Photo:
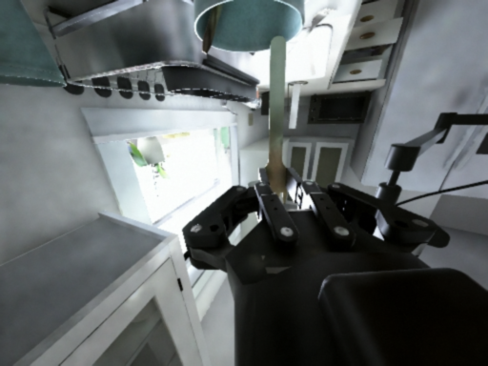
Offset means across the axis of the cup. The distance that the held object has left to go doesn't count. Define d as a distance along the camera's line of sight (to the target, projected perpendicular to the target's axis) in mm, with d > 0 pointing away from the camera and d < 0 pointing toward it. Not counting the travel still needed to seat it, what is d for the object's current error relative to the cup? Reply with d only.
6
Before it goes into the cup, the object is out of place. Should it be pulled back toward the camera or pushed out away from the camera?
Pulled back
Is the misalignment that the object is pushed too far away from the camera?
Yes
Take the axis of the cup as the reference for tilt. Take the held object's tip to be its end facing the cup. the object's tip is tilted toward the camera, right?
no
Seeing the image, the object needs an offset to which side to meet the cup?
The left
